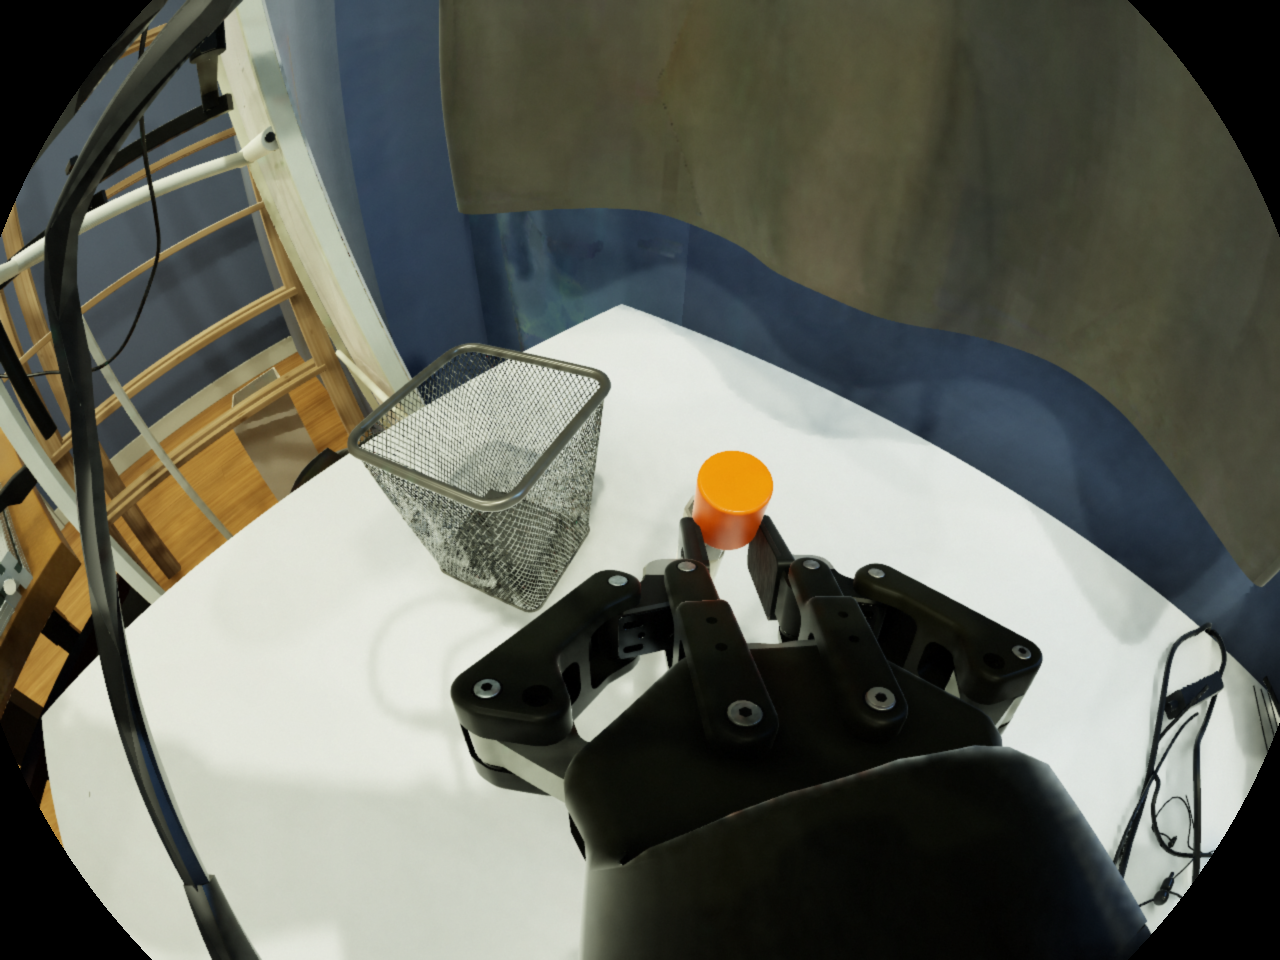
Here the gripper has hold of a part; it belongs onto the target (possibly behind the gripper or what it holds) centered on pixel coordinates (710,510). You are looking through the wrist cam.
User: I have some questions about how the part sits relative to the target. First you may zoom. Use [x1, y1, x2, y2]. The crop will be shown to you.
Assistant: [640, 440, 820, 620]
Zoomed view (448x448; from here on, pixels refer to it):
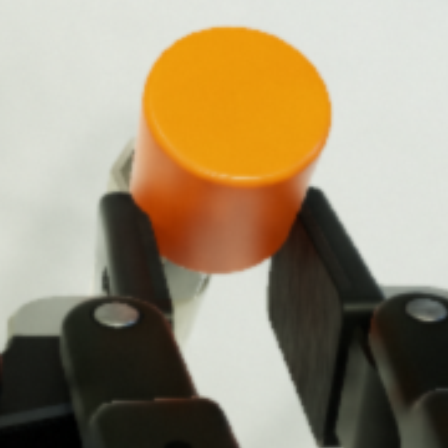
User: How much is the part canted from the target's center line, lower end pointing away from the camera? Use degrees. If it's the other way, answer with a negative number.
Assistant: 10.5
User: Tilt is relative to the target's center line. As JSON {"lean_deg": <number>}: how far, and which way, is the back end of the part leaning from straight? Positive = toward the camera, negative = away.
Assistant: {"lean_deg": 10.5}
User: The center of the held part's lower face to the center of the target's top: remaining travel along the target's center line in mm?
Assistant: 4 mm
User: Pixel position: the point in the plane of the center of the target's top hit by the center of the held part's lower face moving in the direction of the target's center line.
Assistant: (208, 217)
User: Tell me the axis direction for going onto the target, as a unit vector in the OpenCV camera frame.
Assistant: [-0.03, 0.69, 0.72]
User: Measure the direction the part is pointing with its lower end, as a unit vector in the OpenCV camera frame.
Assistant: [0.02, 0.55, 0.83]
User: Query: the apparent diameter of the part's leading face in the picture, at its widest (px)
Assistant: 168 px
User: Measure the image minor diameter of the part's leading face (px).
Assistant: 145 px
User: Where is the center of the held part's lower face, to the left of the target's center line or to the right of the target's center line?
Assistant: Right
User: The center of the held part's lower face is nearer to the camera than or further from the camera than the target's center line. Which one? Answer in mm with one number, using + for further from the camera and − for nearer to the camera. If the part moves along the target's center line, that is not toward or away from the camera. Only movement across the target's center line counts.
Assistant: -6
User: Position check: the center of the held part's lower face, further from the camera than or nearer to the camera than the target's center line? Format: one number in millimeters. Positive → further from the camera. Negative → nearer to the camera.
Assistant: -6
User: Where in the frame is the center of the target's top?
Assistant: (174, 176)
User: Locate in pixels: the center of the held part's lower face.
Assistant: (212, 201)
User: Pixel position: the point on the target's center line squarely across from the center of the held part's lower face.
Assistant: (177, 159)
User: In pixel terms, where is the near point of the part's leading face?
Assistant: (195, 275)
